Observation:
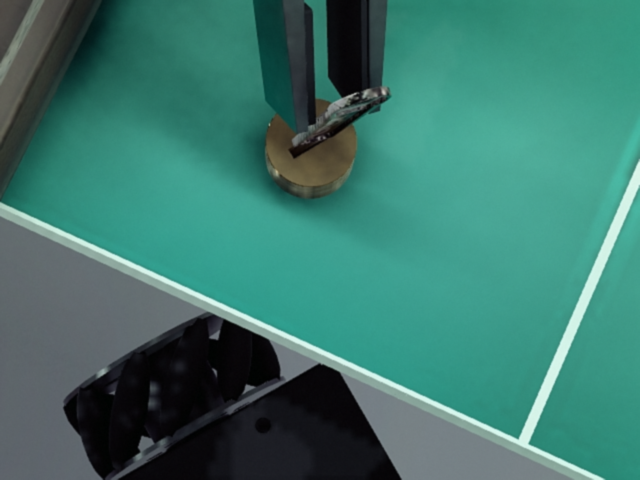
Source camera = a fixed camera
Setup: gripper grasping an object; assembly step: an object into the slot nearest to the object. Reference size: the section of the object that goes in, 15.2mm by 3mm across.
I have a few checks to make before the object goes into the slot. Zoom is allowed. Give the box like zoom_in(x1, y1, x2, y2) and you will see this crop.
zoom_in(270, 70, 380, 180)
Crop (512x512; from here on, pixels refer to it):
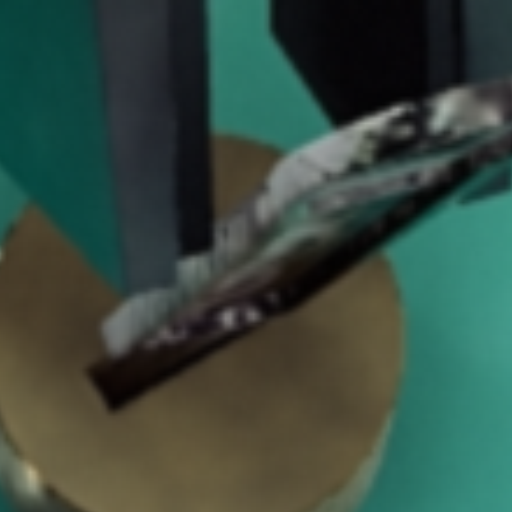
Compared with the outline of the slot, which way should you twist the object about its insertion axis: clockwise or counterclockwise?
Twist it counterclockwise.
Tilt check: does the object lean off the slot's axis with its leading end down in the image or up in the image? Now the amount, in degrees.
down, 1°
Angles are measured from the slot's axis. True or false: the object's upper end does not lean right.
false
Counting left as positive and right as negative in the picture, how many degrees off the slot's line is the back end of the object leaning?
-17°
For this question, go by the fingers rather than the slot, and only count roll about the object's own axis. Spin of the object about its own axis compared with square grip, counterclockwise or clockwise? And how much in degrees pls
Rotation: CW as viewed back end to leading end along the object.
clockwise, 1°
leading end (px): (198, 317)
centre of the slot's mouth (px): (192, 335)
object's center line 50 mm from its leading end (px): (437, 133)
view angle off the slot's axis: 13°
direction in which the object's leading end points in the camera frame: [-0.32, 0.18, 0.93]
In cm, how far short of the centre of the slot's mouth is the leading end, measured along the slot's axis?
Hard to tell when looking along the axis: probably 0 to 4.2 cm. A side view would settle it.
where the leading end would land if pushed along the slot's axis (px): (196, 329)
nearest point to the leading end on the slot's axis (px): (193, 323)
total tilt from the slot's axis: 17°
